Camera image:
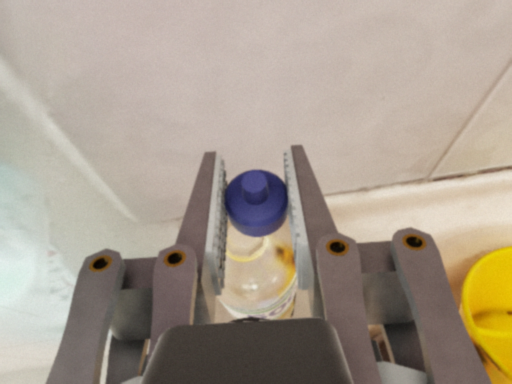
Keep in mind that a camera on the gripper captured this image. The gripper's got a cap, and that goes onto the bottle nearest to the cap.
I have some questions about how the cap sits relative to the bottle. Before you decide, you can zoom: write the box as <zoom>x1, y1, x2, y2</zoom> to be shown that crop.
<zoom>190, 170, 320, 300</zoom>
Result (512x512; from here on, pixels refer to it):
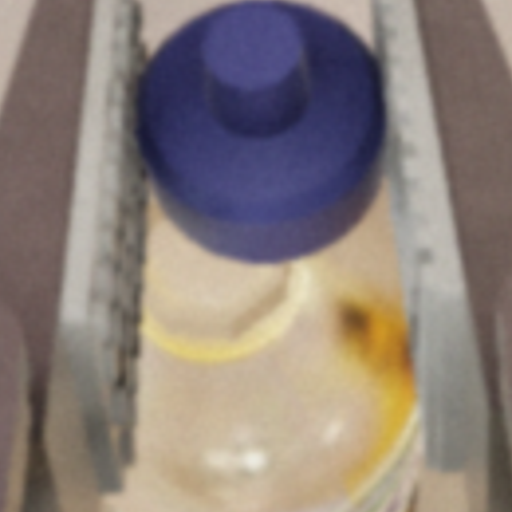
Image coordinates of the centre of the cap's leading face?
(266, 151)
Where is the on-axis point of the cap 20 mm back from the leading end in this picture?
(253, 56)
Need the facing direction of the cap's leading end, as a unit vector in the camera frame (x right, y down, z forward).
[0.06, 0.47, 0.88]
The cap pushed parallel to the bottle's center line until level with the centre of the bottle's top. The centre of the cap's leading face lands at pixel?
(276, 214)
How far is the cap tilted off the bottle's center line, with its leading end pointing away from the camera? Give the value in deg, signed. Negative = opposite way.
-2
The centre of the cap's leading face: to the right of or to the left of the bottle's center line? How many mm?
Right, 8.4 mm
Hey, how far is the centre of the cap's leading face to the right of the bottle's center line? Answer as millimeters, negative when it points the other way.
8.4
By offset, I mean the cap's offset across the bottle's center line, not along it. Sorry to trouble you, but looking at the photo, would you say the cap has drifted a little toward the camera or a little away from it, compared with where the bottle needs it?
away
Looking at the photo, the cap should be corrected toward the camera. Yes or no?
Yes
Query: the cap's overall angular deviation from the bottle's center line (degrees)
2°
